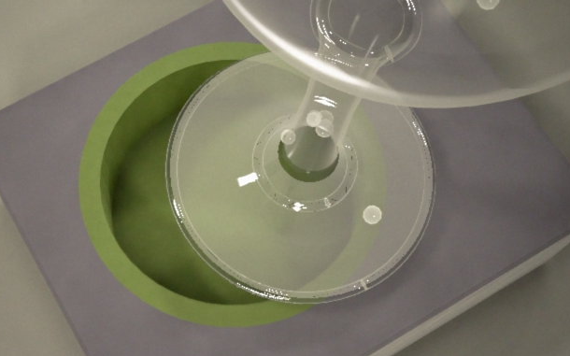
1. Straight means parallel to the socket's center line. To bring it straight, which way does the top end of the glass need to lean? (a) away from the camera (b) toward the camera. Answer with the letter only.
a
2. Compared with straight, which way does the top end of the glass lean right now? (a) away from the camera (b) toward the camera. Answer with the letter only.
b
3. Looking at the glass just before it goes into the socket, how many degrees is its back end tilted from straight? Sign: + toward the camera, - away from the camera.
+3°
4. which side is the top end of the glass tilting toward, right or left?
right
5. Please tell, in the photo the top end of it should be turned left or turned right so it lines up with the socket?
left
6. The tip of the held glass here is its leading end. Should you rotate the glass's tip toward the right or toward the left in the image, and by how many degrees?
Toward the right, 3°
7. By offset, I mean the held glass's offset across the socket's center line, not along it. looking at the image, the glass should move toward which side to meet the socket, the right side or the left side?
the left side
